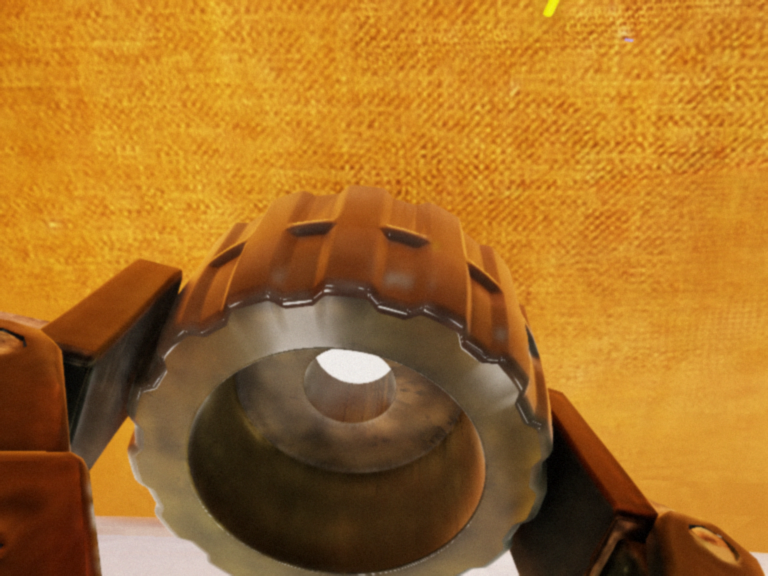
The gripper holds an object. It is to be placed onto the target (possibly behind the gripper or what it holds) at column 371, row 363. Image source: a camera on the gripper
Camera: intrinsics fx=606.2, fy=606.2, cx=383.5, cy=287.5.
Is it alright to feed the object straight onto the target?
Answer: No. Tilt the object's rear end 5° closer to the camera, pivoting on its leading end. Shift the object 3.1 mm right and 6.2 mm farther from the camera. Then slide it straight on.
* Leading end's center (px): (356, 346)
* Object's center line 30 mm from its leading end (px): (336, 466)
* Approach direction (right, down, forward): [0.02, -0.39, 0.92]
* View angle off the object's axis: 34°
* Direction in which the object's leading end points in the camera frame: [0.05, -0.46, 0.88]
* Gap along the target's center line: 4.9 mm
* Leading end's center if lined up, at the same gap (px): (370, 377)
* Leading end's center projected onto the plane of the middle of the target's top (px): (358, 333)
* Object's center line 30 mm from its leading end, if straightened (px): (342, 452)
